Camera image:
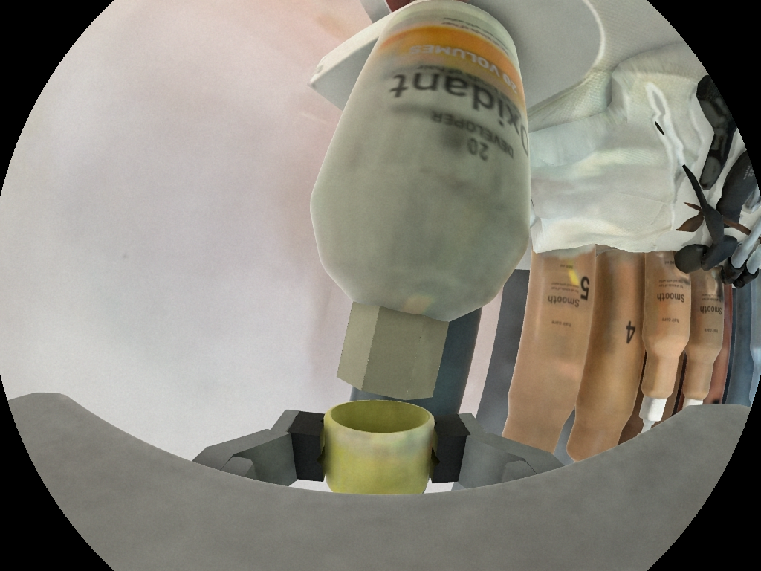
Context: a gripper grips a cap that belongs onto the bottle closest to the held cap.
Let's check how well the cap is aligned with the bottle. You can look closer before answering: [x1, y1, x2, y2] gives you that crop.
[260, 340, 450, 530]
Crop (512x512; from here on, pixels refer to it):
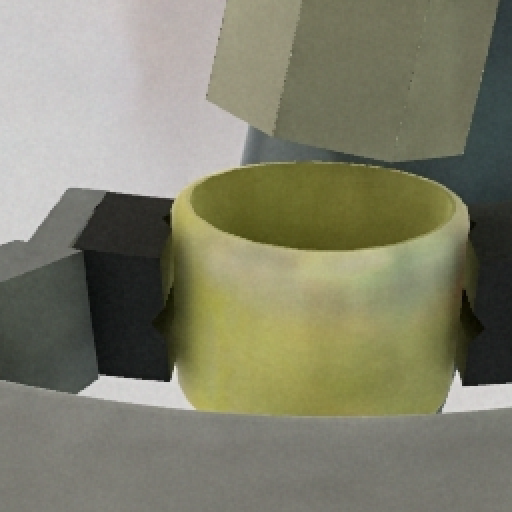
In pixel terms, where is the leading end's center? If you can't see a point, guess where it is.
(320, 199)
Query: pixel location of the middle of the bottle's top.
(336, 117)
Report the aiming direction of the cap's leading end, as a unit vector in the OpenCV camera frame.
[0.03, -0.99, 0.13]
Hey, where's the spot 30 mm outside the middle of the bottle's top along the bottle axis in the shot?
(279, 349)
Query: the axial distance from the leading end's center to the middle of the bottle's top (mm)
11
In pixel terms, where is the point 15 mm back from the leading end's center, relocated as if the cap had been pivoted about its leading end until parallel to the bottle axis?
(294, 308)
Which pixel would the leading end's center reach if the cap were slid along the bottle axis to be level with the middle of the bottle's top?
(341, 111)
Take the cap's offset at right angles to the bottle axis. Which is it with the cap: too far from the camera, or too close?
Too far from the camera, 4 mm.
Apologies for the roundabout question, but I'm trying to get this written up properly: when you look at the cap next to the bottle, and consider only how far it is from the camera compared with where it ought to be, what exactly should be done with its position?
Move it closer to the camera
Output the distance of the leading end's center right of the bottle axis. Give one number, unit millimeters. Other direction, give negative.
0
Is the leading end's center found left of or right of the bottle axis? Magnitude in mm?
0 mm
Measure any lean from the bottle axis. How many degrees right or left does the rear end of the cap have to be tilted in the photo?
10° left.
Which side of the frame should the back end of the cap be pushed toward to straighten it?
Left
